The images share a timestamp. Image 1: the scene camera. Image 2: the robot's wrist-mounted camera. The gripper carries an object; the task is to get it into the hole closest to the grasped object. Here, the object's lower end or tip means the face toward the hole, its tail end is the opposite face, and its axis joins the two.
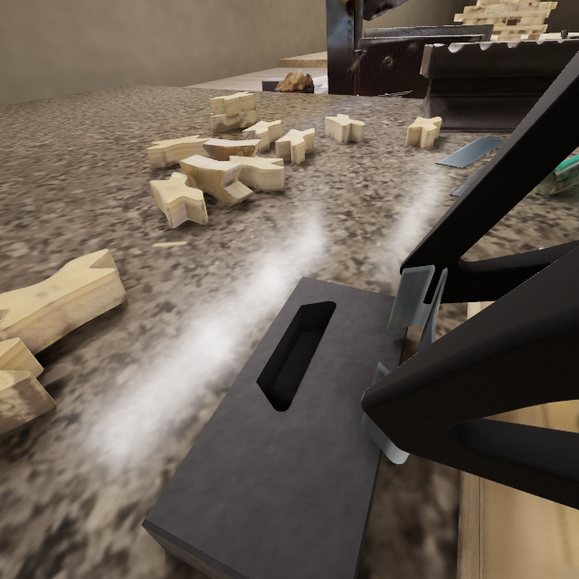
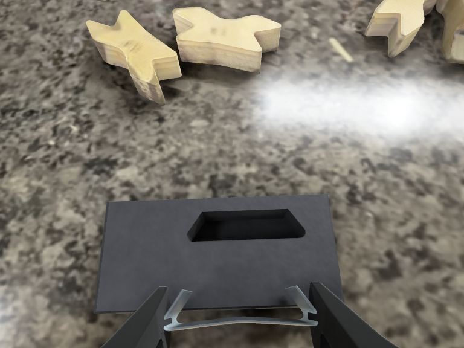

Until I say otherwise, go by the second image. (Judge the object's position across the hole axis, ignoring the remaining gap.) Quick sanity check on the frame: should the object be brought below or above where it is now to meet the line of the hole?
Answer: Above

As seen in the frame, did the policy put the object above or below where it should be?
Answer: Below

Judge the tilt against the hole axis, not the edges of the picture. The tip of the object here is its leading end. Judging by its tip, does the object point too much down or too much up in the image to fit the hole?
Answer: up

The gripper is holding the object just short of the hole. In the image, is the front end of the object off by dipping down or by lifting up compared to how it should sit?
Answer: up

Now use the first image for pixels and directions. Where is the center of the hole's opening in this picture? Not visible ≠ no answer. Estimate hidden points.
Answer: [298, 344]

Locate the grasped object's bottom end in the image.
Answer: [396, 376]

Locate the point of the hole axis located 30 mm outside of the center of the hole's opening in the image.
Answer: [295, 266]

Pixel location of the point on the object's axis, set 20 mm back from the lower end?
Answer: [414, 325]

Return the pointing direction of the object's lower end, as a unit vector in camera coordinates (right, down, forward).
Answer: [-0.01, 0.77, 0.64]

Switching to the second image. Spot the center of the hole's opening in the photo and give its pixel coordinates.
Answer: [245, 224]

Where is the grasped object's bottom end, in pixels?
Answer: [239, 306]

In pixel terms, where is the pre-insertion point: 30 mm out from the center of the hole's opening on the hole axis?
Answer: [247, 200]

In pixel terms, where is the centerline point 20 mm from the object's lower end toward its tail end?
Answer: [240, 307]

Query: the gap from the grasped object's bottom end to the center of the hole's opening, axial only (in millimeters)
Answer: 2.7 mm

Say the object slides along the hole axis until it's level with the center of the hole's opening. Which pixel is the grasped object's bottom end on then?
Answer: [239, 306]

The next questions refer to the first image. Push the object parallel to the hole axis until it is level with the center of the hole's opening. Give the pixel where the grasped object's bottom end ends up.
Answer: [394, 382]

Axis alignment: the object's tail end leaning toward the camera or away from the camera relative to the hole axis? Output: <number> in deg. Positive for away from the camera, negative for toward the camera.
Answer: 0
